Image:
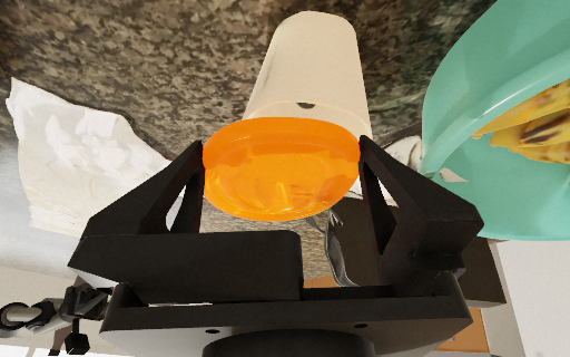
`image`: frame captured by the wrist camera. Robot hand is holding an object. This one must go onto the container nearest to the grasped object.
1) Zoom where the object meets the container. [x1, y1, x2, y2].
[100, 0, 410, 310]
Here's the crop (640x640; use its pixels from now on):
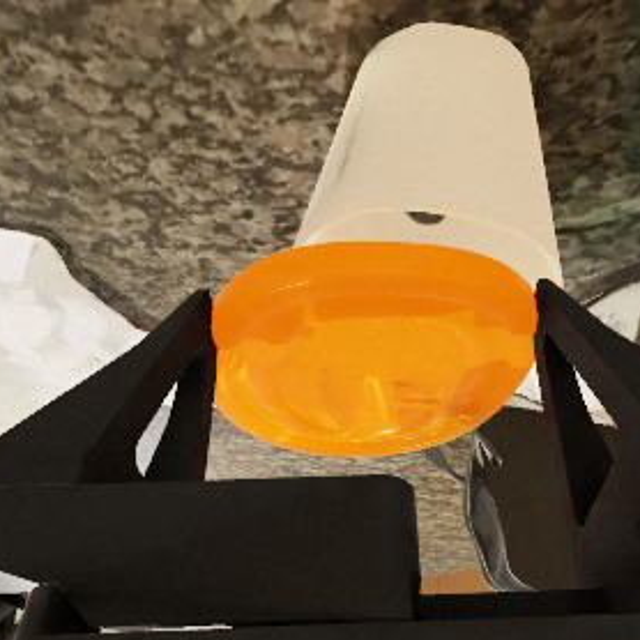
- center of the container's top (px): [406, 334]
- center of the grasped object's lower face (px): [363, 365]
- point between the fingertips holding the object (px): [374, 301]
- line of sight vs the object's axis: 64°
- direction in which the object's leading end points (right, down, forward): [-0.03, -0.90, 0.44]
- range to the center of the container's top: 22.0 cm
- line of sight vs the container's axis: 56°
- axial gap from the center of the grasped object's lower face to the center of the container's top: 16 mm
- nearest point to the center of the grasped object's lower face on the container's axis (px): [402, 374]
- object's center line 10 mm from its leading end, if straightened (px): [360, 392]
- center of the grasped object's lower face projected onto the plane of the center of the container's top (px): [368, 325]
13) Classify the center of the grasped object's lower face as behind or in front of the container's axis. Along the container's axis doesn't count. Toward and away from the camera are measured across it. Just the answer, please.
in front
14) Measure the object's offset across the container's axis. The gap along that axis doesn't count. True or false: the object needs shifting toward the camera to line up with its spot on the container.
False
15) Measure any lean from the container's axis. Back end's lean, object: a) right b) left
a
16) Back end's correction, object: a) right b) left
b
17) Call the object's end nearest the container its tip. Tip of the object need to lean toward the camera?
No
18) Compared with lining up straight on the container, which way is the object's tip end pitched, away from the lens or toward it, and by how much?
Toward the lens, 4°
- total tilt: 8°
